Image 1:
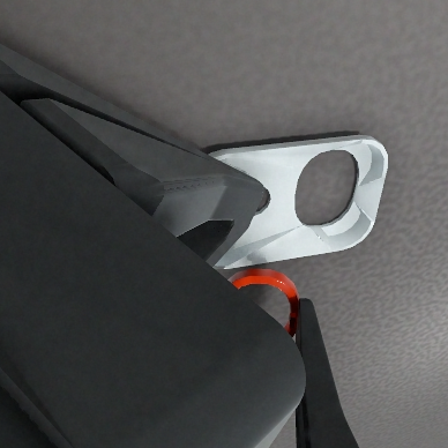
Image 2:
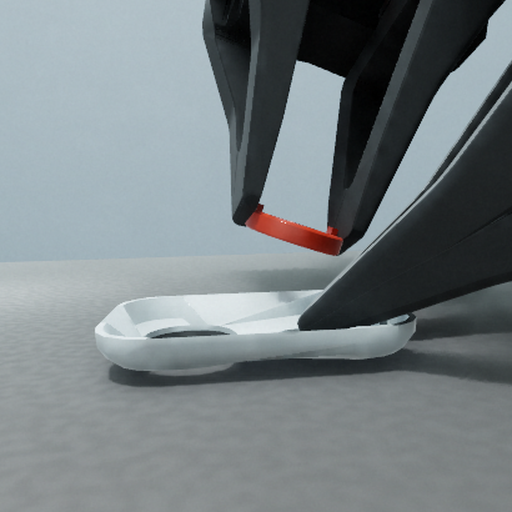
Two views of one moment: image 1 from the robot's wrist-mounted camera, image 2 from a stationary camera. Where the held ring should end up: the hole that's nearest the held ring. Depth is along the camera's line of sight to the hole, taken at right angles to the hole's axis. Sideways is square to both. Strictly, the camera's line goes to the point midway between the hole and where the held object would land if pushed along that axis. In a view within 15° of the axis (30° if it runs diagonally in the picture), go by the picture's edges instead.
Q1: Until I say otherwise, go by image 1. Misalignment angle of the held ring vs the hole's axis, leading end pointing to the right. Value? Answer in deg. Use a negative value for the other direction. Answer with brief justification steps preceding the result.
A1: Leading end at x=259, y=307
10 mm back along its center line: x=258, y=333
If it were straight, that would be at x=270, y=333
The difference has a component of 10.5 px to the left
At about 3.79 px/mm, that's 10.5 / 3.79 = 2.8 mm
Its tail end leans asin(2.8 / 10) = 16° that way, so its leading end points to the right
Answer: 16

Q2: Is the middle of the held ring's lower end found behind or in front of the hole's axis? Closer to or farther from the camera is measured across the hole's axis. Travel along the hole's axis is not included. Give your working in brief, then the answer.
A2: Image 1: leading end at x=259, y=307, hole at x=290, y=207
Image 2: leading end at x=289, y=240, hole at x=254, y=311
Let g be the gap along the axis, d the offset away from image 1's camera, and s the offset to the right in image 1
s ≈ -19.2 mm
In image 1 it looks 19.4 mm out along the axis: 0.65 g + 0.76 d + 0.08 s = 19.4
In image 2 it looks 16.3 mm out along the axis: 0.98 g + 0.18 d - 0.1 s = 16.3
Solving: g = 11.4 mm, d = 17.8 mm
Answer: behind

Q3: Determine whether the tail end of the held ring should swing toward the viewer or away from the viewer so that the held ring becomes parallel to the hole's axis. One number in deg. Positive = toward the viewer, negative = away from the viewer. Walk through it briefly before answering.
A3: Leading end at x=259, y=307
10 mm back along its center line: x=258, y=333
If it were straight, that would be at x=270, y=333
The difference has a component of 3.8 px toward the viewer
At about 2.39 px/mm, that's 3.8 / 2.39 = 1.6 mm
Its tail end leans asin(1.6 / 10) = 9° that way, so its leading end points away from the viewer
Answer: -9

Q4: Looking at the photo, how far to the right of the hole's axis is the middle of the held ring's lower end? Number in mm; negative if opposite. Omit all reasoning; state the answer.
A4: -19.2

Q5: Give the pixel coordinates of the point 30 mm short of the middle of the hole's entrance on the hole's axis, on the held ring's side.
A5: x=333, y=281

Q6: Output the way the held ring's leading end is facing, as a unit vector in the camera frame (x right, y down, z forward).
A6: [0.03, -0.64, 0.76]

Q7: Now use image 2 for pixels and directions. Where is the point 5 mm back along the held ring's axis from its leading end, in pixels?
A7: x=296, y=218

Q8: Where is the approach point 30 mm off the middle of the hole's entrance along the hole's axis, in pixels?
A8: x=249, y=135

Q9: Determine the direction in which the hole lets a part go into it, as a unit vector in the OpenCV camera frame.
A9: [0.02, 0.96, 0.28]

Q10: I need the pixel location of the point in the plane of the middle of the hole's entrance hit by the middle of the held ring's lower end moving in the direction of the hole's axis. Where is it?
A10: x=290, y=288

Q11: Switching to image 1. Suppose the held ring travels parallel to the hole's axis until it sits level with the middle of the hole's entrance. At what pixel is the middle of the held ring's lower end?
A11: x=248, y=280

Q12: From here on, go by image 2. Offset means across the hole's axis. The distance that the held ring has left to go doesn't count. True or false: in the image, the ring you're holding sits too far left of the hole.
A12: False

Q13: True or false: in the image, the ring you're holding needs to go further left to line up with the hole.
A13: True
